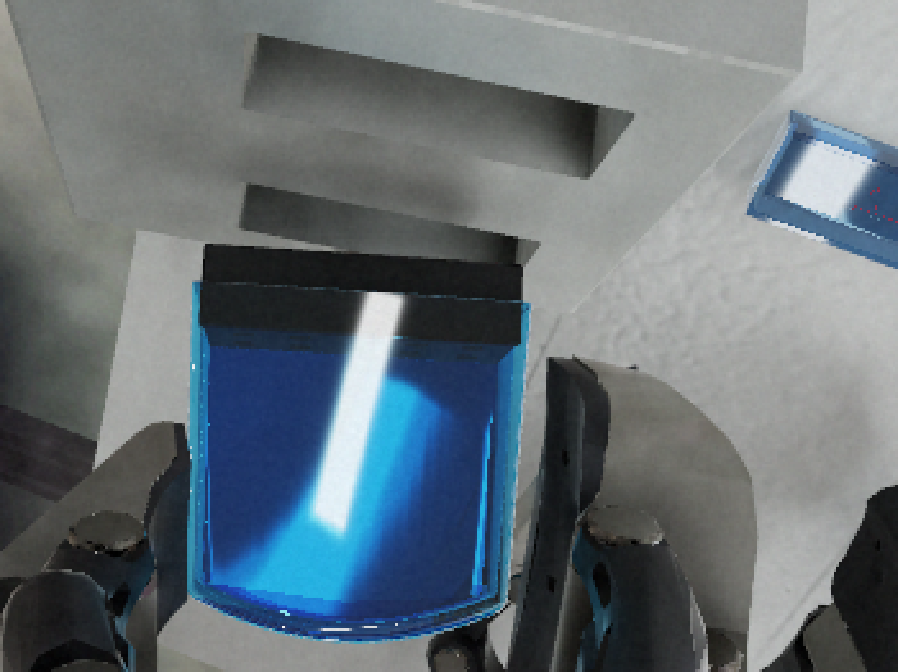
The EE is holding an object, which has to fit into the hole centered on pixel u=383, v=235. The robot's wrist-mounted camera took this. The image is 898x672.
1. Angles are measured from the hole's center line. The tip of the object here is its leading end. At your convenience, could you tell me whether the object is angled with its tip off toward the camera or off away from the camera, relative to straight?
Toward
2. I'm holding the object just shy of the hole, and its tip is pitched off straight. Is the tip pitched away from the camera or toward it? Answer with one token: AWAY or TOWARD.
TOWARD
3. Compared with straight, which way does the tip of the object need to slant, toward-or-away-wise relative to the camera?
Away from the camera
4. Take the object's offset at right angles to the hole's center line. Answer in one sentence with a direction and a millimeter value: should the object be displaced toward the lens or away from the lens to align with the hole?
It should be displaced 21.2 mm away from the lens.
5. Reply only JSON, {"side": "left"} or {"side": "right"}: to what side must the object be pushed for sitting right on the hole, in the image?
{"side": "right"}
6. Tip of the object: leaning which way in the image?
Left
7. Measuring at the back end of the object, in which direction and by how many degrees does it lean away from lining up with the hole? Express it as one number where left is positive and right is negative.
-7°
